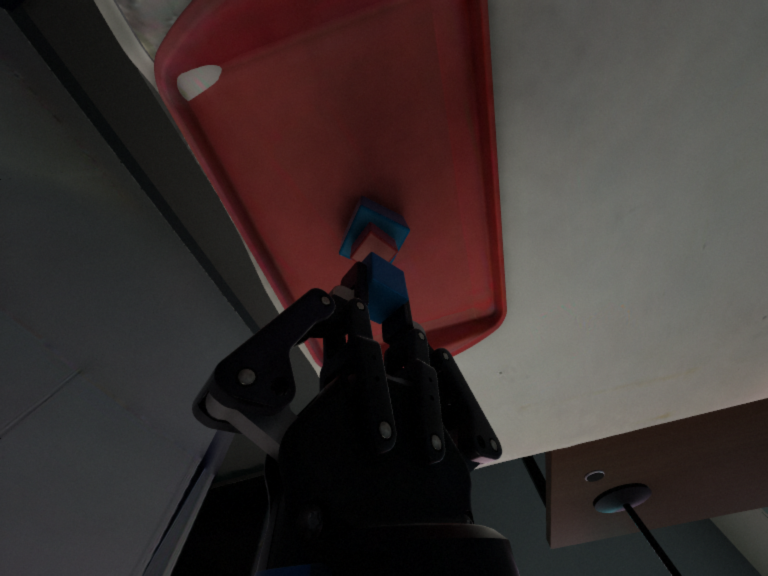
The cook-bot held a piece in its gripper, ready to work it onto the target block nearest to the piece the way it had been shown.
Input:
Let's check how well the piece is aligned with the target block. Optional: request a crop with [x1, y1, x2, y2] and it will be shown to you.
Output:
[320, 200, 440, 320]
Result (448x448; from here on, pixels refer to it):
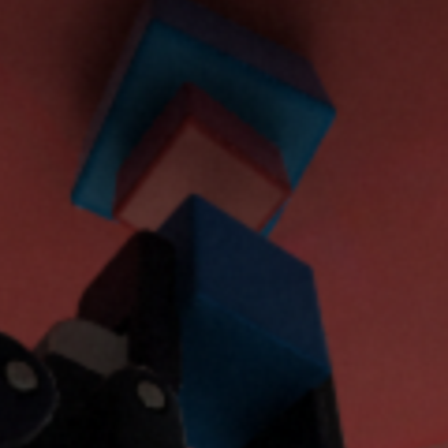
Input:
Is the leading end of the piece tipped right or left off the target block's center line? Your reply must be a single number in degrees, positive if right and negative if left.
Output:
+1
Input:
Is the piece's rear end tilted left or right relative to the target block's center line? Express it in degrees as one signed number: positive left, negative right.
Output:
+1
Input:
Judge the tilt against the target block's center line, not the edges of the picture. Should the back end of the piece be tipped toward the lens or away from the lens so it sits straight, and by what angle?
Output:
Toward the lens, 13°
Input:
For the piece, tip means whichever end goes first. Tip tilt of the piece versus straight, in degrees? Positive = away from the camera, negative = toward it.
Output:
-13°
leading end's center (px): (206, 278)
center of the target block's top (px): (202, 205)
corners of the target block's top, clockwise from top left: (188, 113), (296, 192), (214, 288), (108, 217)
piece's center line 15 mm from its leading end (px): (208, 332)
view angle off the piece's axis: 39°
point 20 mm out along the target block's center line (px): (205, 242)
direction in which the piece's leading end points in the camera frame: [-0.06, -0.67, 0.74]
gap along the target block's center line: 35.1 mm
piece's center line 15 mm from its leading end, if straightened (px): (209, 316)
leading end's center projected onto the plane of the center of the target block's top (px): (200, 207)
